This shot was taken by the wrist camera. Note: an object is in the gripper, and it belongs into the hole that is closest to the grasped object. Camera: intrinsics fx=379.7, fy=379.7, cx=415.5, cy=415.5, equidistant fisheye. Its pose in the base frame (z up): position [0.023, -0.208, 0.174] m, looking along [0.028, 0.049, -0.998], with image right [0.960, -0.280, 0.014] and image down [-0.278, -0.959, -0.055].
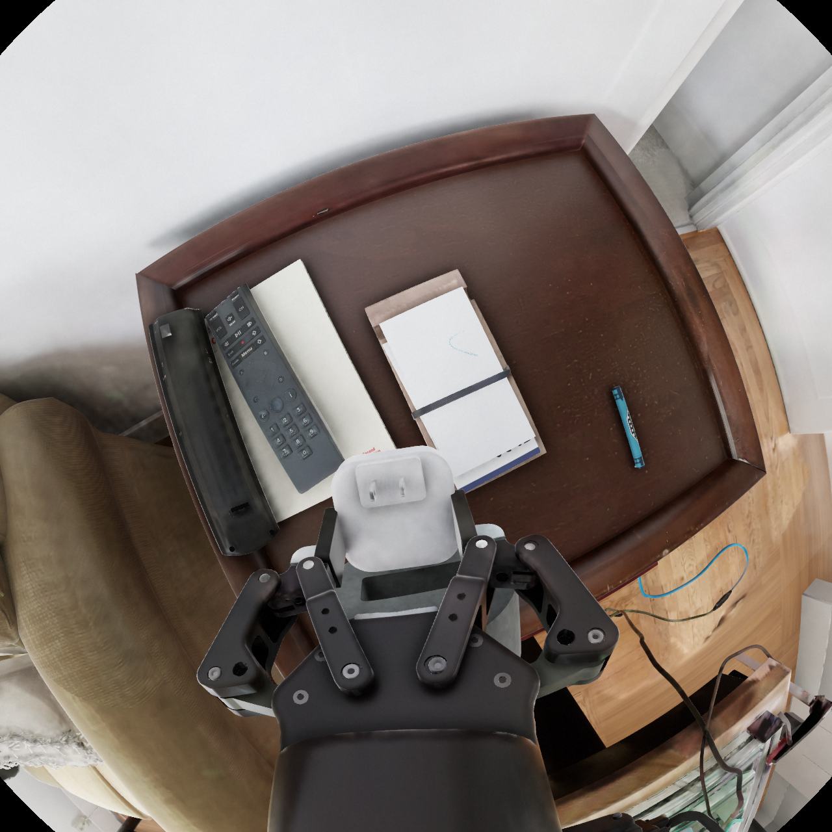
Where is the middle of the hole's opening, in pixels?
(417, 580)
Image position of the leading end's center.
(405, 560)
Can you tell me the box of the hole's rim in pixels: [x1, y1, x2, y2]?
[359, 558, 477, 602]
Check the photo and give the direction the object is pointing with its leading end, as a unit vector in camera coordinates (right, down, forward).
[0.14, 0.98, 0.13]
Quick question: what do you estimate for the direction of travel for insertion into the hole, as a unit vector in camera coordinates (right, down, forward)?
[0.18, 0.97, 0.18]
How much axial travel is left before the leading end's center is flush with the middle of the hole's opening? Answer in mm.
13.0 mm
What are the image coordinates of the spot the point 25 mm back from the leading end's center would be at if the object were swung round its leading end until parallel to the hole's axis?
(395, 519)
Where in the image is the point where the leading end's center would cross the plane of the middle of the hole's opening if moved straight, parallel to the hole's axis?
(409, 579)
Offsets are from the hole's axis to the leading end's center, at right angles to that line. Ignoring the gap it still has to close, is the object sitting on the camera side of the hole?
No
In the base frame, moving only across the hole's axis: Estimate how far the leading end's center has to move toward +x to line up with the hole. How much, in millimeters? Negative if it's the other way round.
4.0
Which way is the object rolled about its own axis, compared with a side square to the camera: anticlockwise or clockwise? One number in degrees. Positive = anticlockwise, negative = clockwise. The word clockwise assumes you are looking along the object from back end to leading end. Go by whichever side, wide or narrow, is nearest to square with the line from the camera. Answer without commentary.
-5
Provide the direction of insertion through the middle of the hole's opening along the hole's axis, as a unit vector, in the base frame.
[-0.09, -0.97, -0.23]
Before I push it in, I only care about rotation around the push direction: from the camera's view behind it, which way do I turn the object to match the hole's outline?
Counterclockwise
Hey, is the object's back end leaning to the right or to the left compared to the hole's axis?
right
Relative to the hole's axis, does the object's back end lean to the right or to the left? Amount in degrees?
2° right
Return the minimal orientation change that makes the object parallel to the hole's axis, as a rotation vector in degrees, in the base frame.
[3, -1, 2]
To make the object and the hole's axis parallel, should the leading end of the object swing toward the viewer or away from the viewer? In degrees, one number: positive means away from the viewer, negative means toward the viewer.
3
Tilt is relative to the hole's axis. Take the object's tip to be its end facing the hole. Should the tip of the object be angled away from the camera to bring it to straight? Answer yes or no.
yes
